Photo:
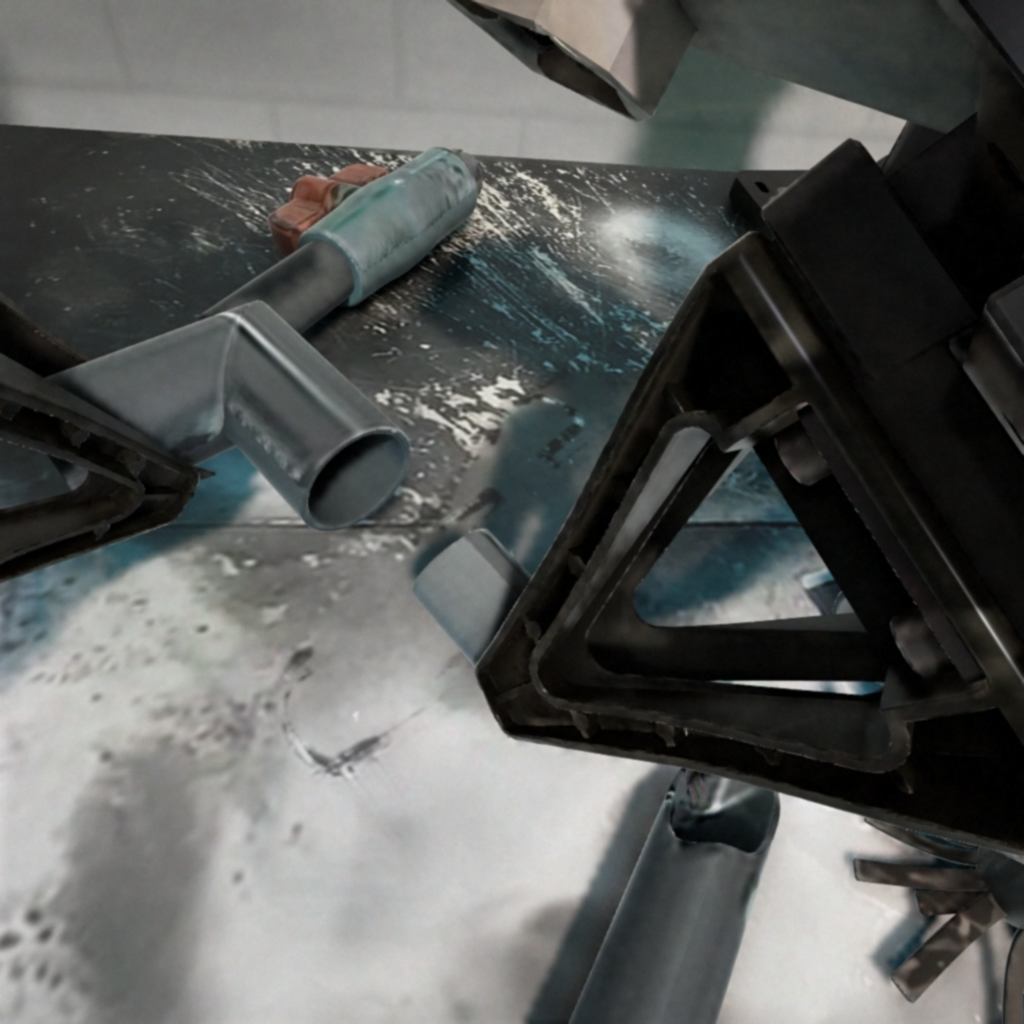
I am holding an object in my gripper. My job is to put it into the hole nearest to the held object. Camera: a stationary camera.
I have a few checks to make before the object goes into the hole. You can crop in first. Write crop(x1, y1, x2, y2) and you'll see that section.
crop(190, 360, 520, 690)
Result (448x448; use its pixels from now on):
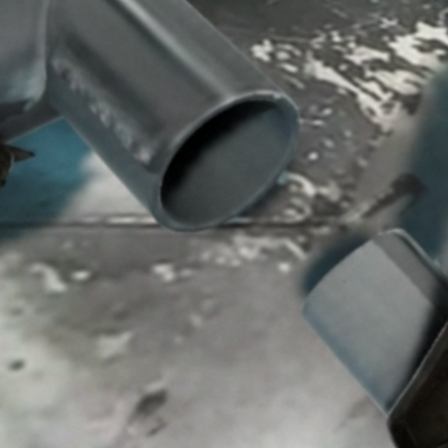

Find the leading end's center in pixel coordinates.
[352, 272]

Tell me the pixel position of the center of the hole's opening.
[230, 165]

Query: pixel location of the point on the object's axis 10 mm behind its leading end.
[398, 323]

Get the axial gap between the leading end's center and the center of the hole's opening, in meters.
0.0274

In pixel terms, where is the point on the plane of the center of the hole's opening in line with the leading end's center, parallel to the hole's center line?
[237, 155]

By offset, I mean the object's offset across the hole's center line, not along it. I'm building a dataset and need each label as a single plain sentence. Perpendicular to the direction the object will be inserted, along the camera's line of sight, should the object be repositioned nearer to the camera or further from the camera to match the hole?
It should be repositioned further from the camera.

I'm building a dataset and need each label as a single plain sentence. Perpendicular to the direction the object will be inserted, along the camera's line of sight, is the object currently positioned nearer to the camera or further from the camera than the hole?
It is positioned nearer to the camera.

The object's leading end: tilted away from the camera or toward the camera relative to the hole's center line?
Toward

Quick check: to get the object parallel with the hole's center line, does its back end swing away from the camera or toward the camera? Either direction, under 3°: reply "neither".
Toward
